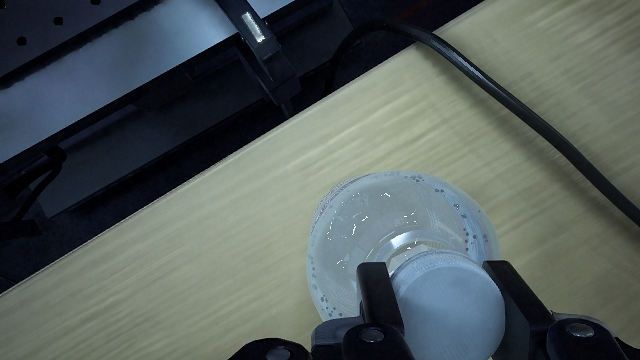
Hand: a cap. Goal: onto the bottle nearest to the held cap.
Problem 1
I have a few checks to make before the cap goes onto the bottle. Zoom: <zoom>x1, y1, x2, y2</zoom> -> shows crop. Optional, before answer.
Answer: <zoom>350, 160, 540, 350</zoom>
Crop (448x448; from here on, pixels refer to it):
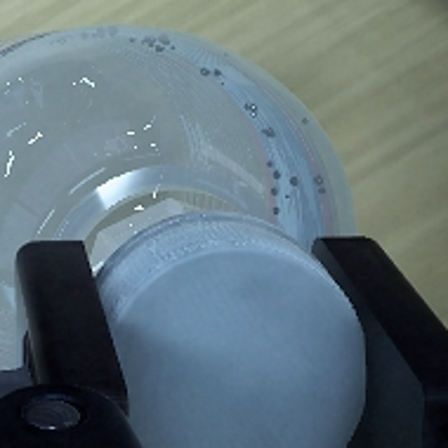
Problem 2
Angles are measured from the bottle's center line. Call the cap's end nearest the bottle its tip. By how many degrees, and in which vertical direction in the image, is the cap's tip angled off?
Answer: 4.2° up
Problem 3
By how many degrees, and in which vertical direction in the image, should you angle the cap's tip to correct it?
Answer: 4.2° down
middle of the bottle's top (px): [188, 313]
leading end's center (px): [209, 343]
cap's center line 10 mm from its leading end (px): [229, 370]
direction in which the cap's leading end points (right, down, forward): [-0.01, -0.07, 1.00]
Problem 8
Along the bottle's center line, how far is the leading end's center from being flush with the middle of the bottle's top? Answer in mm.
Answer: Can't tell exactly from nearly end-on: roughly 0 to 13 mm. A look from the side would help.
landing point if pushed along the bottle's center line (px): [202, 336]
